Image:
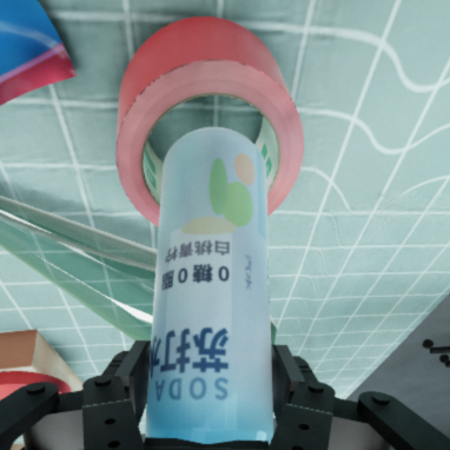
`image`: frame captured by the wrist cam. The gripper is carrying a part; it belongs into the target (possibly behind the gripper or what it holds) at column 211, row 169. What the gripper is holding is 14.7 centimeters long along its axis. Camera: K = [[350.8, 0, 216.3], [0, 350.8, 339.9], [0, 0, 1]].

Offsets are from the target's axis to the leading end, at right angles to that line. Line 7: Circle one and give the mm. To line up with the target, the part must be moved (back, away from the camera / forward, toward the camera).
Back, away from the camera, 10.1 mm
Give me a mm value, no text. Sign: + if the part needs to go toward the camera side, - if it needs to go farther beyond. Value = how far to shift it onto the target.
-10.1
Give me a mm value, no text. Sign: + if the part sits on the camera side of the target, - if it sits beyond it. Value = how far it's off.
10.1
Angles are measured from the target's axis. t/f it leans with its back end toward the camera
false
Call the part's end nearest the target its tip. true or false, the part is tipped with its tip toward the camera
true
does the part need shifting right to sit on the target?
no
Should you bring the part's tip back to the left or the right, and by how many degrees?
The left, 9.3°
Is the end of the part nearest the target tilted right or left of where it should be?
right
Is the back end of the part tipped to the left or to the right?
left
